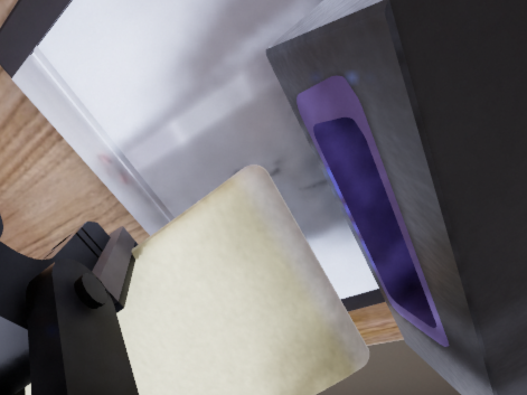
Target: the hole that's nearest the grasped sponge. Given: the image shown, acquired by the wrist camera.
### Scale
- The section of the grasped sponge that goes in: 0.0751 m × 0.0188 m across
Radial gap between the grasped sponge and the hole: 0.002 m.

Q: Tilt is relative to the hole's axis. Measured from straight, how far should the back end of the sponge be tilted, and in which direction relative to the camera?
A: 3.6°, away from the camera
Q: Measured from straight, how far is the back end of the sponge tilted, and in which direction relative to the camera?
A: 3.6°, toward the camera
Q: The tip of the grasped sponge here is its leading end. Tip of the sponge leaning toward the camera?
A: No
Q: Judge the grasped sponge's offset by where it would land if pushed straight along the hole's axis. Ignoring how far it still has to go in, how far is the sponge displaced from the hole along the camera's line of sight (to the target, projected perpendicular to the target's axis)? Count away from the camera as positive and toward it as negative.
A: -6.0 mm
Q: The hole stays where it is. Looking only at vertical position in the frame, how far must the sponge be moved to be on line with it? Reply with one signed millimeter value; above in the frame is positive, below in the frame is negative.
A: -1.9 mm
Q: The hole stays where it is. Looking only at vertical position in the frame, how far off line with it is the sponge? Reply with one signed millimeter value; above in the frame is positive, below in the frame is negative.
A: +1.9 mm
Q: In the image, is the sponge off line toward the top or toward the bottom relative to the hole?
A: Toward the top
